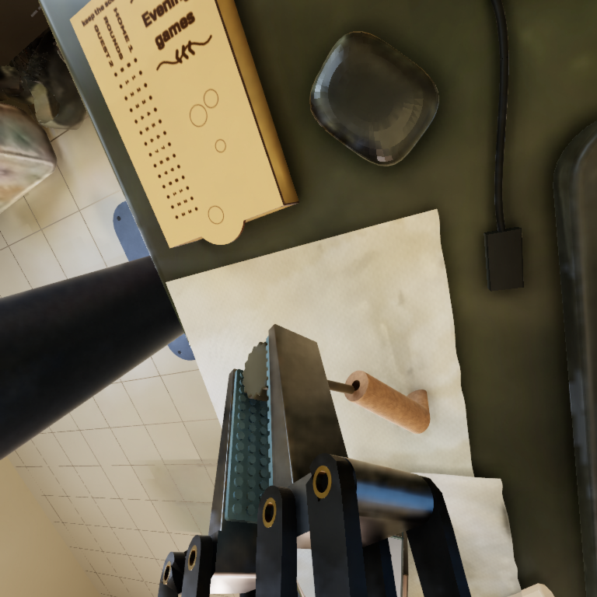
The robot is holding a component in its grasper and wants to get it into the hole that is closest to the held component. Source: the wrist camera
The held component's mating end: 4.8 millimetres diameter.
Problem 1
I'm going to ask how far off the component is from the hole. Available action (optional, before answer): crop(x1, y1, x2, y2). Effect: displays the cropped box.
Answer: crop(290, 340, 390, 440)
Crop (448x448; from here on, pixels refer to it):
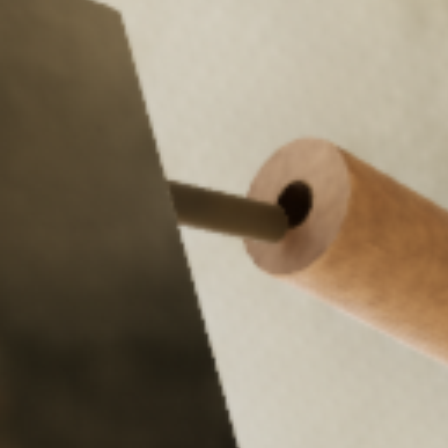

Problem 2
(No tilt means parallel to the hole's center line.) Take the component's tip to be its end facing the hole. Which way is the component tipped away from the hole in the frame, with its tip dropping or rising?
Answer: rising

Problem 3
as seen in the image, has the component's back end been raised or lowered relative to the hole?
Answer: it's been lowered.

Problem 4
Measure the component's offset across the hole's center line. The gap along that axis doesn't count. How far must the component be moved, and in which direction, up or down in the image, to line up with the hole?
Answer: 3.2 mm up

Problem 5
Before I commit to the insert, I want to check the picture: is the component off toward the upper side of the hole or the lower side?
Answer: It's off toward the lower side in the picture.
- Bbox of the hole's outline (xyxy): [275, 181, 312, 228]
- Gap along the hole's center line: 2.2 mm

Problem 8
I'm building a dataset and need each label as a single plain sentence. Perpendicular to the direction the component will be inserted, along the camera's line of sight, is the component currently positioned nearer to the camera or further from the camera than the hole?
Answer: It is positioned nearer to the camera.

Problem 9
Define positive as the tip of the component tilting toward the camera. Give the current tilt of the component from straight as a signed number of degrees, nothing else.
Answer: -6
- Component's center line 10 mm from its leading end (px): [215, 211]
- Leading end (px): [275, 224]
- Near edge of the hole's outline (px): [309, 212]
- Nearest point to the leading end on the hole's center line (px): [281, 197]
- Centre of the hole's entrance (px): [293, 204]
